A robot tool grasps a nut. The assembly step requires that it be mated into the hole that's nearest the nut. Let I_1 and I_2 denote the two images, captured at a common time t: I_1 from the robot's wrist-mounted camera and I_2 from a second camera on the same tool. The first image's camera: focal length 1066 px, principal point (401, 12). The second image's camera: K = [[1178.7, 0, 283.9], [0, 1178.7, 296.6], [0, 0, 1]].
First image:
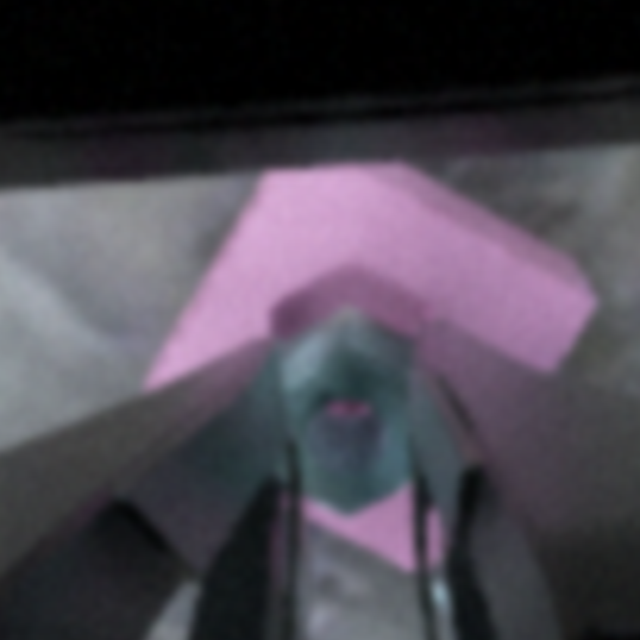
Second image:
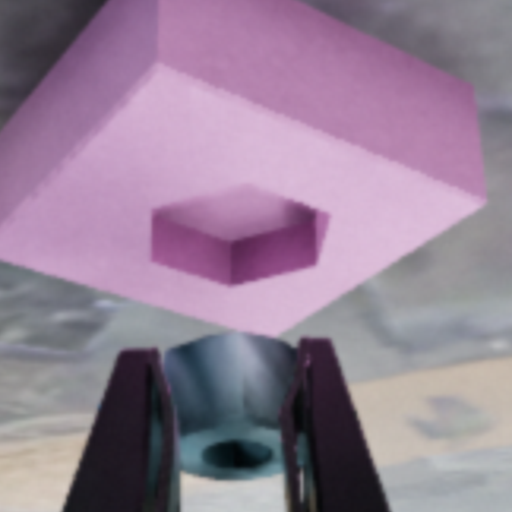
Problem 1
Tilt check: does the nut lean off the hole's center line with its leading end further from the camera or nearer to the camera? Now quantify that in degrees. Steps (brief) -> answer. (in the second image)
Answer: If it were straight, the nut would be seen about 65° from end-on
It's seen about 63° from end-on
Its back end leans 65 - 63 = 2° nearer to the camera, so its leading end points further from the camera
So: Further, 2°

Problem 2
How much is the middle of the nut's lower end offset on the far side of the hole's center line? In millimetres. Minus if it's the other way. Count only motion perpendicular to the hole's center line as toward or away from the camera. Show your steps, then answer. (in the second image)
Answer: The second image: leading end at (235, 364), hole at (238, 238)
The first image: leading end at (349, 381), hole at (350, 351)
Let g be the gap along the axis, d the offset away from the second image's camera, and s the offset to the right in the second image
s ≈ -0.3 mm
In the second image it looks 14.2 mm out along the axis: 0.86 g + 0.51 d = 14.2
In the first image it looks 3.1 mm out along the axis: 0.41 g - 0.91 d + 0.08 s = 3.1
Solving: g = 14.6 mm, d = 3.2 mm
So: 3.2

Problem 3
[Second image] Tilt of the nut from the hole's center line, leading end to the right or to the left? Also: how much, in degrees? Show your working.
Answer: Leading end at (235, 364)
10 mm back along its center line: (237, 446)
If it were straight, that would be at (235, 447)
The difference has a component of 1.5 px to the right
At about 9.2 px/mm, that's 1.5 / 9.2 = 0.2 mm
Its back end leans asin(0.2 / 10) = 1° that way, so its leading end points to the left
So: Left, 1°

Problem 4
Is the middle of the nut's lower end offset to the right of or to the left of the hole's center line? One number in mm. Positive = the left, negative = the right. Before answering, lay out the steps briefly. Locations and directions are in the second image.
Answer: Leading end at (235, 364), hole at (238, 238)
Gap along the axis ≈ 14.6 mm
Pushed straight in, it lands at (235, 252)
Its miss has a component of 2.5 px to the left
Scale that way ≈ 8.52 px/mm
Offset = 2.5 / 8.52 = 0.3 mm
So: 0.3

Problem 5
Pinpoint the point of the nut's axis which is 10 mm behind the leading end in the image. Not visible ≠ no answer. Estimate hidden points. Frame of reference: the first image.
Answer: (347, 432)

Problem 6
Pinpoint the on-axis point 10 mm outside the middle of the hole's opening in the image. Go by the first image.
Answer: (349, 390)

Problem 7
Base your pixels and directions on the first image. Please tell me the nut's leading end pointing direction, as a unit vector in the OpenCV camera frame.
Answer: [-0.03, -0.16, 0.99]

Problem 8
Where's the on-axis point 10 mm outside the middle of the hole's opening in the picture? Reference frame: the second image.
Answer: (238, 315)

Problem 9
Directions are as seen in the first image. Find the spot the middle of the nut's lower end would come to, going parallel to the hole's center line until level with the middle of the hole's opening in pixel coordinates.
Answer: (350, 326)
